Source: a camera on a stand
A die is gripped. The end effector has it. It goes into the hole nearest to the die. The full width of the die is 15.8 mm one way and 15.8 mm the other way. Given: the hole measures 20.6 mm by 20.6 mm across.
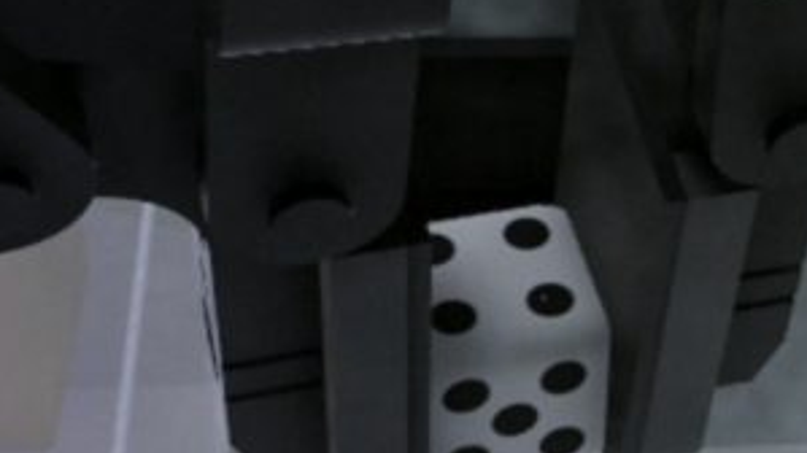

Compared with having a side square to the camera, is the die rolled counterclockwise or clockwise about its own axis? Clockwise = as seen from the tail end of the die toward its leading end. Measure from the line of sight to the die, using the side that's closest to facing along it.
Clockwise
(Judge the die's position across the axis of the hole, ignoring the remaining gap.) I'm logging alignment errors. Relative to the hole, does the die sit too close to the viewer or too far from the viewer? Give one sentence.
It sits too far from the viewer.
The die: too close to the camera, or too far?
Too far
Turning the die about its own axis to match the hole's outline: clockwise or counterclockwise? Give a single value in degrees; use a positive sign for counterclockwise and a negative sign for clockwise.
-1
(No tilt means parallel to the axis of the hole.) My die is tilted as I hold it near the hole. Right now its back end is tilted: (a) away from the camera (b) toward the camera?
a
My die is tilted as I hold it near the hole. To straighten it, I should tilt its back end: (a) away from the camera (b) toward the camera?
b
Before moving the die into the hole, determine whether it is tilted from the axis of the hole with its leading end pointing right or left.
Left
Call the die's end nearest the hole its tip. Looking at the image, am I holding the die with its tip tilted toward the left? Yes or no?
Yes
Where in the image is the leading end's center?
[468, 276]
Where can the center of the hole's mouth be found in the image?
[460, 160]
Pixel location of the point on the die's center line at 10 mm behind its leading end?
[497, 365]
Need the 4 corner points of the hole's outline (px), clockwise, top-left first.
[325, 58], [591, 55], [586, 255], [336, 261]
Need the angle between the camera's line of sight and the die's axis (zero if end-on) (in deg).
46
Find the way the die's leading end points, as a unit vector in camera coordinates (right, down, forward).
[-0.34, -0.66, 0.67]
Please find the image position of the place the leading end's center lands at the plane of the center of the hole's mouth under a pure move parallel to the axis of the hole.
[466, 217]
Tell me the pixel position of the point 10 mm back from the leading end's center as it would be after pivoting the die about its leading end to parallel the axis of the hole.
[470, 360]
